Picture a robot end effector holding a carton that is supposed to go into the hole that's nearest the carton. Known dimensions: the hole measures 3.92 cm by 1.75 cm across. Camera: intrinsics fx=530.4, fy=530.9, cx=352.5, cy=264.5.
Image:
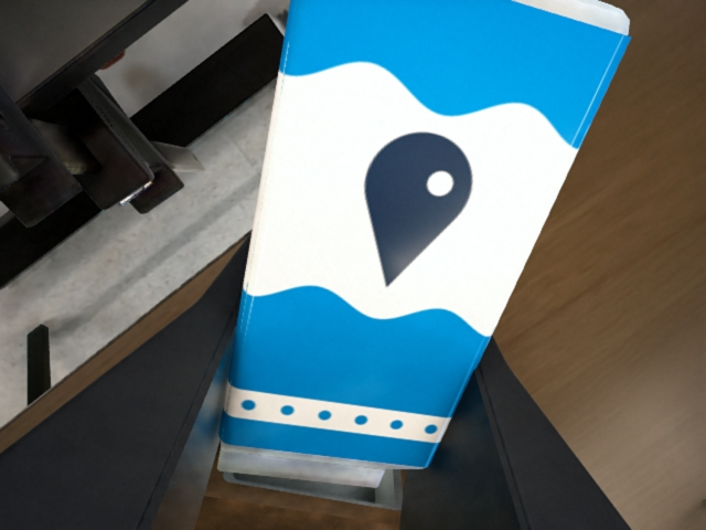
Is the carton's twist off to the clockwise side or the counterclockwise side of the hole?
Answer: counterclockwise
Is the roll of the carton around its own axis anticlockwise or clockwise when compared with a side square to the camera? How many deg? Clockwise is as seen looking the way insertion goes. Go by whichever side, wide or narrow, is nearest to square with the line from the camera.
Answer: 13 degrees anticlockwise
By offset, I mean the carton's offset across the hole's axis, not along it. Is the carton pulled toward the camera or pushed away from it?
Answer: pulled
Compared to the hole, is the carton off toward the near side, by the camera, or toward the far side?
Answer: Toward the near side, 7.2 mm.
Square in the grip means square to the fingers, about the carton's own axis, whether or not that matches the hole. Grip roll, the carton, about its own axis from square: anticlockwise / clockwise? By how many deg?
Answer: 5 degrees anticlockwise
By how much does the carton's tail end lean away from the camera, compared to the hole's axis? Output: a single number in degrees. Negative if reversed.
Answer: 1
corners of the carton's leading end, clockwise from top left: [219, 463], [375, 479], [377, 490], [217, 474]
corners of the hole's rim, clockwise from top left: [244, 422], [391, 448], [396, 506], [231, 480]
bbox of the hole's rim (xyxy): [231, 422, 396, 506]
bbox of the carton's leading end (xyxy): [217, 463, 377, 490]
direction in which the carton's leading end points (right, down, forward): [-0.24, 0.85, 0.47]
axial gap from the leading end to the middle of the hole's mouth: 1.6 mm
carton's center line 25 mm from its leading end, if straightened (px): [324, 399]
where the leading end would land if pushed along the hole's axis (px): [298, 481]
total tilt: 1 degree
